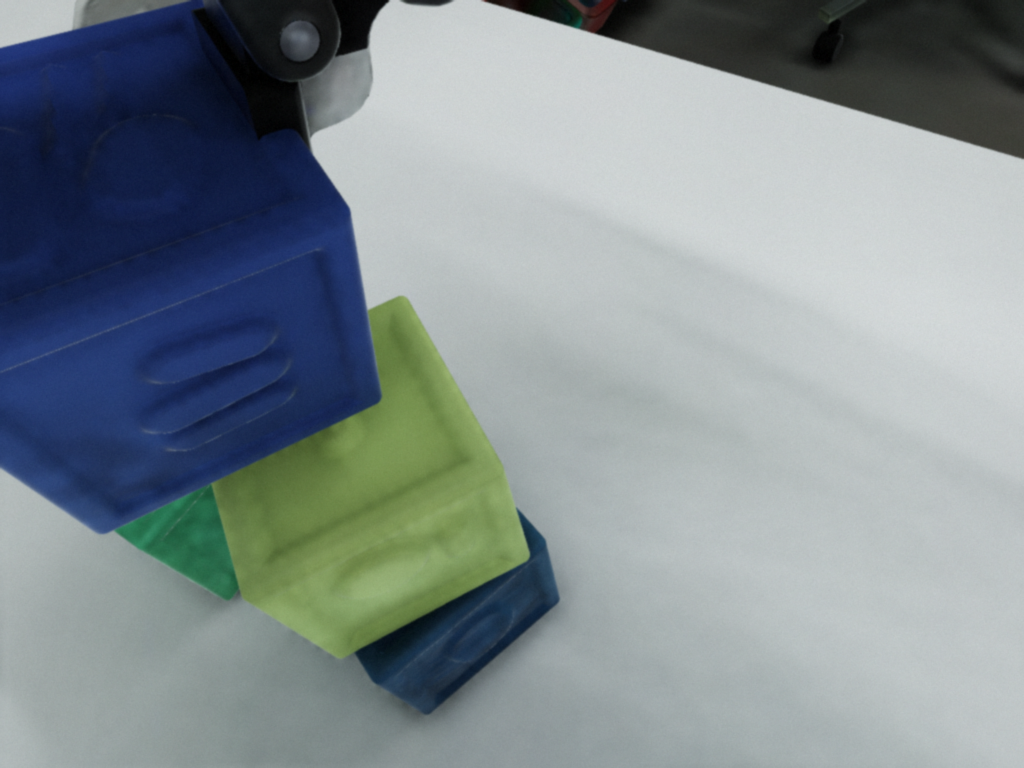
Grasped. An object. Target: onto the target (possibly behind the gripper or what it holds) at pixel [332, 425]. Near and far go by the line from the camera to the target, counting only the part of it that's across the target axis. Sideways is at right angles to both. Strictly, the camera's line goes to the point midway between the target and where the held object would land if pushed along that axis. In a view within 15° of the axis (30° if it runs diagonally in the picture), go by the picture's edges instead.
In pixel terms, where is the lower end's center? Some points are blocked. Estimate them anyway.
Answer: (200, 361)

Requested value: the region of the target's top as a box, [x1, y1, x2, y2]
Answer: [183, 288, 505, 604]

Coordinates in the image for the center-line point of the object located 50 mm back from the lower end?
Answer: (80, 163)

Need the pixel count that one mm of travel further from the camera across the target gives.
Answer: 3.9

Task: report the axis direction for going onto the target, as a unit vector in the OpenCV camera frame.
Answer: [0.12, 0.54, 0.83]

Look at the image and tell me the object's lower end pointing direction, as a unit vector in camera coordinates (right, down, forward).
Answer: [-0.07, 0.50, 0.86]

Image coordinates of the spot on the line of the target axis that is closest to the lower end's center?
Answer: (304, 385)

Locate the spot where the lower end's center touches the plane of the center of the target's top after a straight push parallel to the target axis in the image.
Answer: (236, 401)

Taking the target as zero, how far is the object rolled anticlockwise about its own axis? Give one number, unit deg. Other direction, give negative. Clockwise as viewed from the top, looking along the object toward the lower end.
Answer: 5

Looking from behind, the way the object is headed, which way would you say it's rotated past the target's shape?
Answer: Counterclockwise.

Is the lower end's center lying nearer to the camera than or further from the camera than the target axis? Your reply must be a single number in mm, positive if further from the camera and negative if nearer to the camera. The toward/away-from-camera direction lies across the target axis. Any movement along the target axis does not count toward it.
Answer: 21

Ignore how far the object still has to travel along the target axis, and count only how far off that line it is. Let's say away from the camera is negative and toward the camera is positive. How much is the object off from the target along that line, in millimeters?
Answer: -21 mm

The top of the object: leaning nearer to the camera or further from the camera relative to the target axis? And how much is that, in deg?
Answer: Nearer, 10 degrees

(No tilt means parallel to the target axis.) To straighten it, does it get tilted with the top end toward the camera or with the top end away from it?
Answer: Top away

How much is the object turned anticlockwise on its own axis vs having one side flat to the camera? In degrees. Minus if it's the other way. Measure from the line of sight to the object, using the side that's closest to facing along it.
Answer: -5

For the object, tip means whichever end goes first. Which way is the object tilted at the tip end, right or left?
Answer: Left

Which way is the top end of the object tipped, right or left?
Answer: It's tipped right.
